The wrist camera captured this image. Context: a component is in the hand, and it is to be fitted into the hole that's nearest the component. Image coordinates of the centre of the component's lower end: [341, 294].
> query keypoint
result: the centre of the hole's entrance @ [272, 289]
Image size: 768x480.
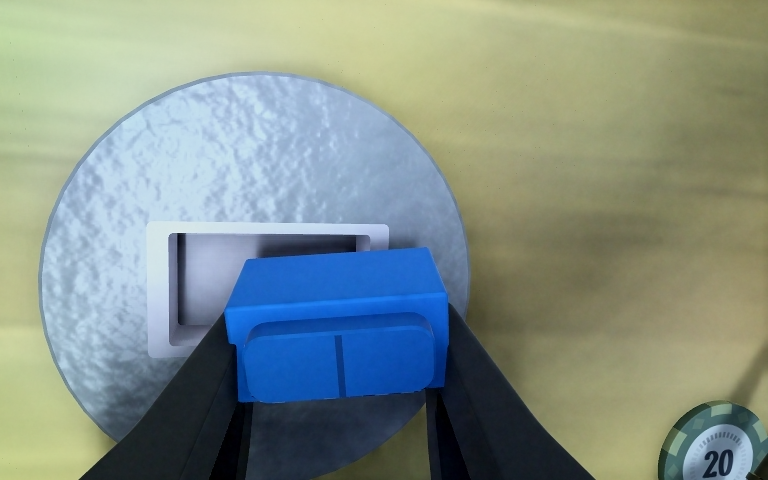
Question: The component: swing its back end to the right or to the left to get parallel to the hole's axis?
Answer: right

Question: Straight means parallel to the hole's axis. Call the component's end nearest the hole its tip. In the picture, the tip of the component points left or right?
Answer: right

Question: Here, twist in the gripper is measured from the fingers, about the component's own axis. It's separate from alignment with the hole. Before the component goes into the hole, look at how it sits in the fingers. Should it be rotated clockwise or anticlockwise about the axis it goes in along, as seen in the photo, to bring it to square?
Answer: It should be rotated clockwise.

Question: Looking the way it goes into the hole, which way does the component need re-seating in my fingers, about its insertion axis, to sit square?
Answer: Clockwise

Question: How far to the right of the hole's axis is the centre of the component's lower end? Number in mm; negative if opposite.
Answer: 11.3

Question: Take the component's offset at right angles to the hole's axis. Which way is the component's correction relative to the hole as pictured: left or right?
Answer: Left

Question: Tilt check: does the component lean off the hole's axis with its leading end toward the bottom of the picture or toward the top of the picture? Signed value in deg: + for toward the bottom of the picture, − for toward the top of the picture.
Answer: -11.7

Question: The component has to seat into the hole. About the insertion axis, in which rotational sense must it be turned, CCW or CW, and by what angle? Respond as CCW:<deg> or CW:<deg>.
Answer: CW:6.6

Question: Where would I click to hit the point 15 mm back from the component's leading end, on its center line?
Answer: [340, 335]

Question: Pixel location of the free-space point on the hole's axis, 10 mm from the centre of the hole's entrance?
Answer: [275, 301]

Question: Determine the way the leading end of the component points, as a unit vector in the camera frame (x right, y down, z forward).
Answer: [-0.07, -0.33, 0.94]

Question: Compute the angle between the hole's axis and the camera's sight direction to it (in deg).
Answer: 12.3°

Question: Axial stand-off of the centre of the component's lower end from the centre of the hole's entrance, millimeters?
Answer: Unclear from nearly end-on: about 5 to 17 mm. A side view would settle it.
